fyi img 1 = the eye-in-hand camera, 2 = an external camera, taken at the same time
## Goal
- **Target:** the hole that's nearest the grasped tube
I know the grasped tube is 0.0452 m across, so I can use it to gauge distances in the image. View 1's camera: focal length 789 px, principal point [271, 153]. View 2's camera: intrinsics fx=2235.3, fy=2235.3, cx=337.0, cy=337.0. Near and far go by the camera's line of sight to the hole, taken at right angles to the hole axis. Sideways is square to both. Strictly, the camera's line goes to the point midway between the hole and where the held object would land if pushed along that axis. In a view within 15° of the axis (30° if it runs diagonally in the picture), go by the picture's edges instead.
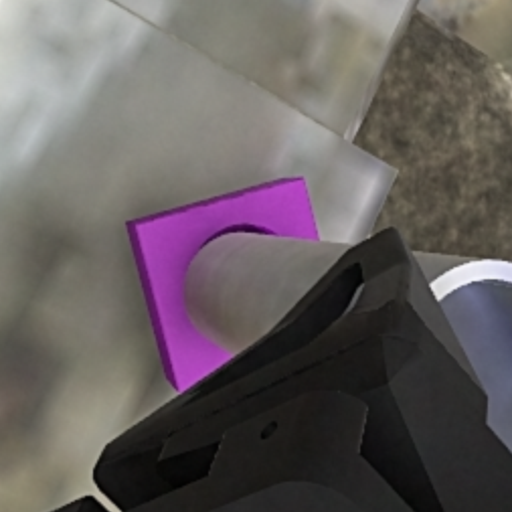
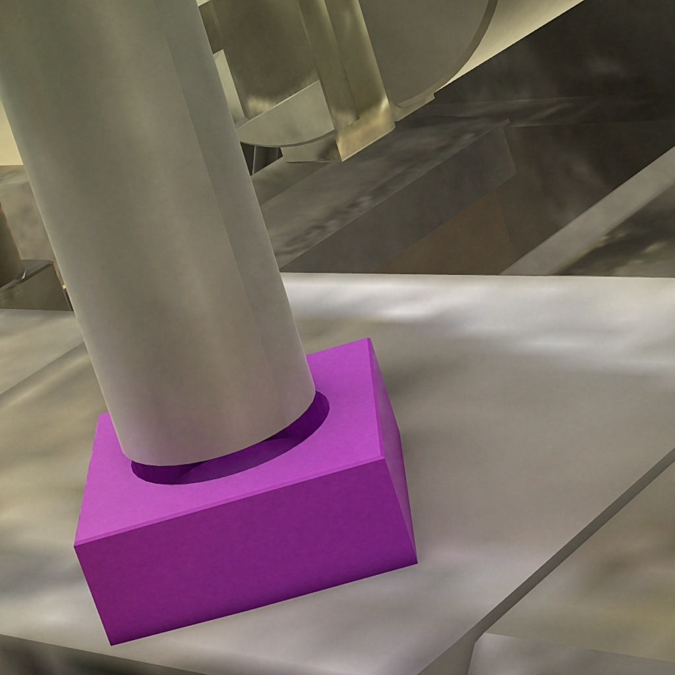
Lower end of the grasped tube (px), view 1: [239, 290]
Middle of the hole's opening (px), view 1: [244, 281]
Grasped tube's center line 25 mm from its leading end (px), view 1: [259, 297]
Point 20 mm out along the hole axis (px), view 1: [260, 287]
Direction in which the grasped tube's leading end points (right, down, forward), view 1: [-0.33, 0.06, 0.94]
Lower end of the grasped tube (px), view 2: [218, 416]
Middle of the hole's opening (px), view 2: [230, 434]
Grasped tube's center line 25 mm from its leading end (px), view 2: [185, 316]
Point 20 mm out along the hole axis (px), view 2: [202, 353]
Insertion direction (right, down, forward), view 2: [0.28, 0.90, 0.34]
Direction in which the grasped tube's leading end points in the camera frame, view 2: [0.27, 0.90, 0.35]
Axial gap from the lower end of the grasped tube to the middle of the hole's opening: 3.3 mm
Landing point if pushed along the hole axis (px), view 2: [222, 429]
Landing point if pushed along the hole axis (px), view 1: [237, 289]
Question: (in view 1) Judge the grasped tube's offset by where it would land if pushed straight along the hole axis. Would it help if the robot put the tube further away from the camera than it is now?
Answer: Yes
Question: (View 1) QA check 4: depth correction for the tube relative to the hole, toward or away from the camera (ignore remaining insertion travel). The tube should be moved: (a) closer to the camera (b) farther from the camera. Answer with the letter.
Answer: b
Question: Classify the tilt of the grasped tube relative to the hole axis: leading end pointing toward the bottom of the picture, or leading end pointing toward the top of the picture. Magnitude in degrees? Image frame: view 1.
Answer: Down, 1°
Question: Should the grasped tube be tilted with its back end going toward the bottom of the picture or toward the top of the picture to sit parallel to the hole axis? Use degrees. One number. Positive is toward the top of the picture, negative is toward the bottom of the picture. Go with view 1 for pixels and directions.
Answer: -1
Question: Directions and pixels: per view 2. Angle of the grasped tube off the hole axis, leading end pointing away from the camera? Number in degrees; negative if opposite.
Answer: 1
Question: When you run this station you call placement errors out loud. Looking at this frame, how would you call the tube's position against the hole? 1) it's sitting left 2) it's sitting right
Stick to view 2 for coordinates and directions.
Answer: 1
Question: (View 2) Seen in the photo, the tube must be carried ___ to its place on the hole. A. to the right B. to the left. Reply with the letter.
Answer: A
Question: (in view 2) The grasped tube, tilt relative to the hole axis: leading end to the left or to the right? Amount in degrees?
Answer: Left, 1°
